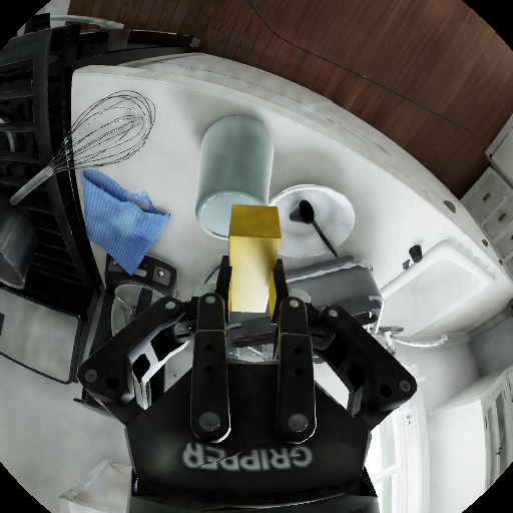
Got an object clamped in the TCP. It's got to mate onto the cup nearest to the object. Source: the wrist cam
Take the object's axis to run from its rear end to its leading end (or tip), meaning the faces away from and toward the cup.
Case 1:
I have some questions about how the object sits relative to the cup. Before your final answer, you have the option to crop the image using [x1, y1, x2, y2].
[170, 160, 340, 330]
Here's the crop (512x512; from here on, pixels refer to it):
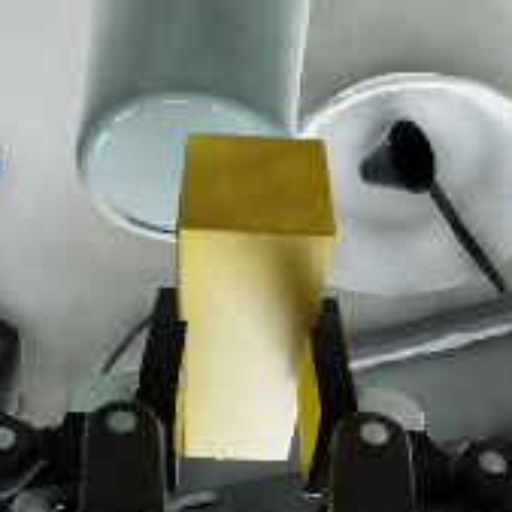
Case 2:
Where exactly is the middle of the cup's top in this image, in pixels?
(183, 171)
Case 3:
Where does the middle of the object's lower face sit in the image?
(244, 276)
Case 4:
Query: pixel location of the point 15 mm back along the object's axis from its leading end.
(244, 326)
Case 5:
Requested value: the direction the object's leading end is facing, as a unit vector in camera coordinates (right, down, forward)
[-0.01, -0.75, 0.66]
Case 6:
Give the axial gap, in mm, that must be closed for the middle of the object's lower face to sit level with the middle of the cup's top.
32.3 mm
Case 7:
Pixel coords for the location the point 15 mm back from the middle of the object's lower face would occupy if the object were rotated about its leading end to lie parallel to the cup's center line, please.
(244, 328)
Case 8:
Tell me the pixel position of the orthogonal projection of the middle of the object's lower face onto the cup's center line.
(174, 265)
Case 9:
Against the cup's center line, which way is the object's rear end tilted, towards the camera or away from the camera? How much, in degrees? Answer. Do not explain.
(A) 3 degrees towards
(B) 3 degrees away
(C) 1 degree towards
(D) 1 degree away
A
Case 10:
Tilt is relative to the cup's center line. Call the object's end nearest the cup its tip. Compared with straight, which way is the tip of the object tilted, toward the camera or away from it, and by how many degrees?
Away from the camera, 3°
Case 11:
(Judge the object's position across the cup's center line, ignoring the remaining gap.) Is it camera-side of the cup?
No.
